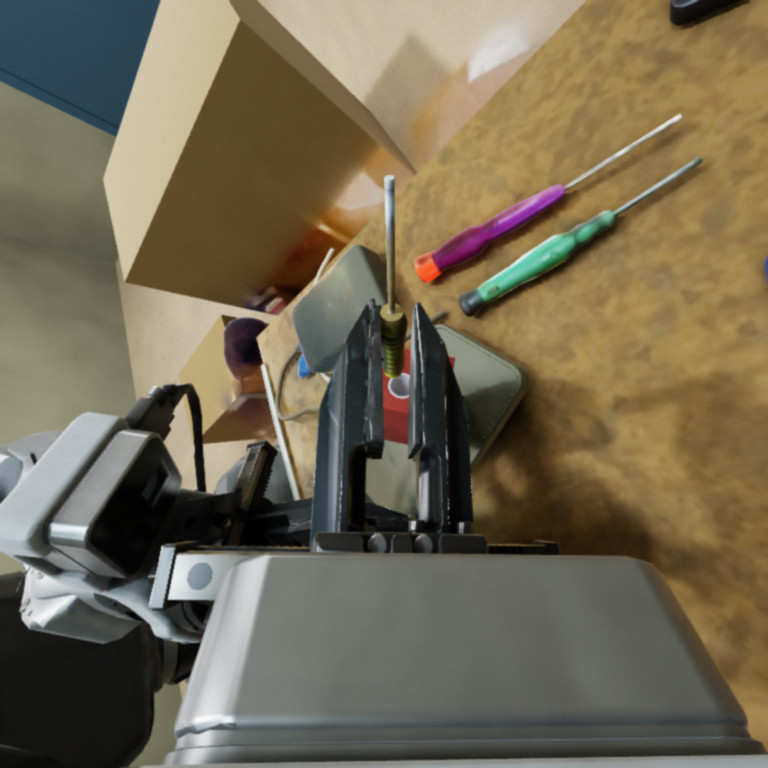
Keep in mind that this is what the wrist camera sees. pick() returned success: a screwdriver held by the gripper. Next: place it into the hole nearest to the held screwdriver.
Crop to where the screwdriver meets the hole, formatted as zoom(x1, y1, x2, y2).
zoom(310, 300, 440, 430)
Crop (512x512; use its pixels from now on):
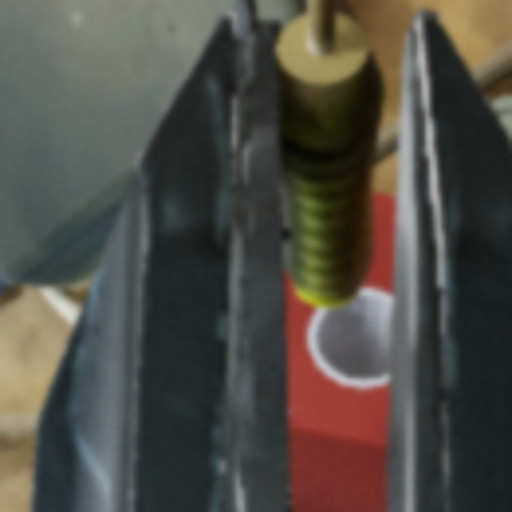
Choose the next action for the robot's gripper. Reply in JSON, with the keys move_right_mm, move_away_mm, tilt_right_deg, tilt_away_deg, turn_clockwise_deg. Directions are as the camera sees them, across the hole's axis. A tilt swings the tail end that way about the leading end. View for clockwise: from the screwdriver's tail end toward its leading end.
{"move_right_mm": 4.4, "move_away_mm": 1.1, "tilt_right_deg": 1, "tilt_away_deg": 0, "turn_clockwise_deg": 0}
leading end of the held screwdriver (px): (328, 277)
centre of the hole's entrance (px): (363, 336)
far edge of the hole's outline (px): (365, 294)
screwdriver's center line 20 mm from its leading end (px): (326, 177)
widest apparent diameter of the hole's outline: 97 px
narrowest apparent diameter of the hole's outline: 85 px
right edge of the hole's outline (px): (412, 338)
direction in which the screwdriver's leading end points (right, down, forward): [0.04, 0.46, 0.89]
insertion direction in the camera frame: [0.02, 0.47, 0.88]
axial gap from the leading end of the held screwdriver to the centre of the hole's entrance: 16 mm
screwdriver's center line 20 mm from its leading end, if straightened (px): (330, 176)
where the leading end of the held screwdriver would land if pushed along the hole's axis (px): (328, 343)
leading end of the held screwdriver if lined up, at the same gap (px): (368, 269)
